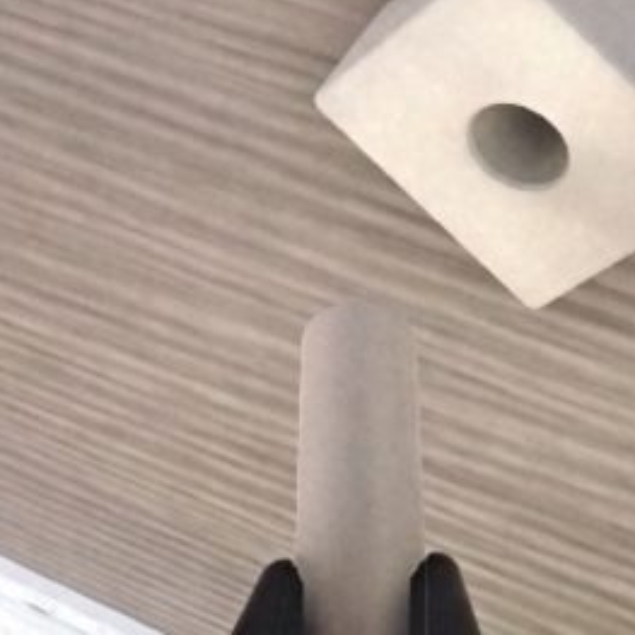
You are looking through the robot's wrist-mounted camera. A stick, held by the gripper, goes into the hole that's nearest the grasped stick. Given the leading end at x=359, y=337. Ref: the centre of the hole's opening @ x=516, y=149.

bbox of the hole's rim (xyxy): [467, 106, 566, 191]
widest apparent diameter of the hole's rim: 106 px
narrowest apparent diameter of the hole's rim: 75 px
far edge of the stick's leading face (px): x=341, y=372
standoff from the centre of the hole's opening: 26.3 mm
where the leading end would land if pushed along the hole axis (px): x=483, y=140
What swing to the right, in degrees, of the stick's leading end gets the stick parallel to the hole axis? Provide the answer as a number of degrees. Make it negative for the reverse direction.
+24
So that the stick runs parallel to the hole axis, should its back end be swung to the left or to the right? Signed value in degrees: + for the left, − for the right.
+24
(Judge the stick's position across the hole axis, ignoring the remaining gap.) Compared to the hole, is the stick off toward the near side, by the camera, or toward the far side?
Toward the far side, 1.1 mm.
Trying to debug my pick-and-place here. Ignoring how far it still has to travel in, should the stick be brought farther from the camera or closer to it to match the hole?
Closer
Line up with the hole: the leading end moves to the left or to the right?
right
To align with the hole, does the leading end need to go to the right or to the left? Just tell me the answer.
right
